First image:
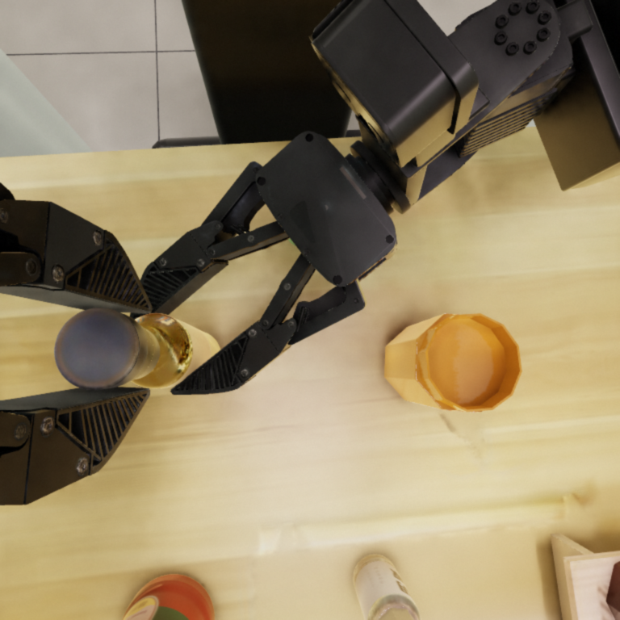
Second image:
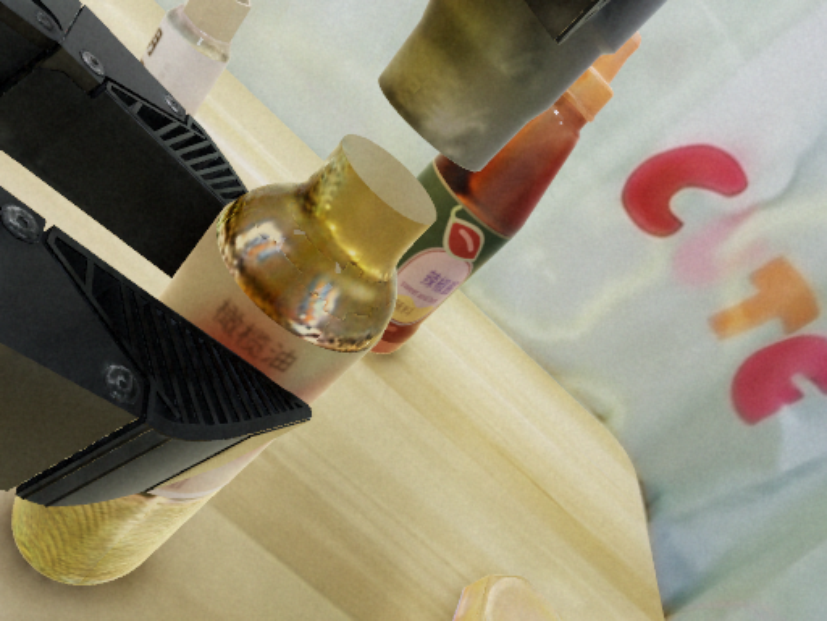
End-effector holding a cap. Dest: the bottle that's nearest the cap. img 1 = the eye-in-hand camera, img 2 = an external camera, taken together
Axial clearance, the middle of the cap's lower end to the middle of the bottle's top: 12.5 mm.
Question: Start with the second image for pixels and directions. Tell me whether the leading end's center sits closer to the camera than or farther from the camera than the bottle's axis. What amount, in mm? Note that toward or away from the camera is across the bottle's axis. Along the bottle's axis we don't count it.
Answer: Farther, 3.1 mm
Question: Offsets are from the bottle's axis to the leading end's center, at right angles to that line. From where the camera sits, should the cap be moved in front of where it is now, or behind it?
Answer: in front
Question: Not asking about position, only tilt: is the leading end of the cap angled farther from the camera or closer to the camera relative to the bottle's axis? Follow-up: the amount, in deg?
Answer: Closer, 1°
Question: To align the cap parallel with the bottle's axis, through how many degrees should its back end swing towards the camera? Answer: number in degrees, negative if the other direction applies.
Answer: +1
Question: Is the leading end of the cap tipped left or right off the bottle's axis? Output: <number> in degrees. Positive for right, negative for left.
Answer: +1
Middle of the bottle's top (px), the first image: (138, 348)
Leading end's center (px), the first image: (133, 352)
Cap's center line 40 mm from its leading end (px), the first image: (101, 349)
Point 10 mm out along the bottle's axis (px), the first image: (131, 347)
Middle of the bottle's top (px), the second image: (391, 178)
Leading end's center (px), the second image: (430, 125)
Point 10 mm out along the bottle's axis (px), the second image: (424, 141)
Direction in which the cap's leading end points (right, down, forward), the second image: [-0.64, 0.63, 0.44]
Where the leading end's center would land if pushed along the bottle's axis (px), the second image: (390, 171)
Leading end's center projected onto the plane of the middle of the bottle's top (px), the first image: (141, 353)
